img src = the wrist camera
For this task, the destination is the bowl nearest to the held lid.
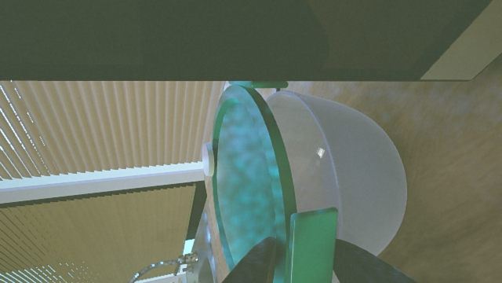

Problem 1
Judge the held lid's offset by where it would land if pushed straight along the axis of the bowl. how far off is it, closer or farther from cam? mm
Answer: closer, 7.1 mm
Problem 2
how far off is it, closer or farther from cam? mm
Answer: closer, 7.1 mm
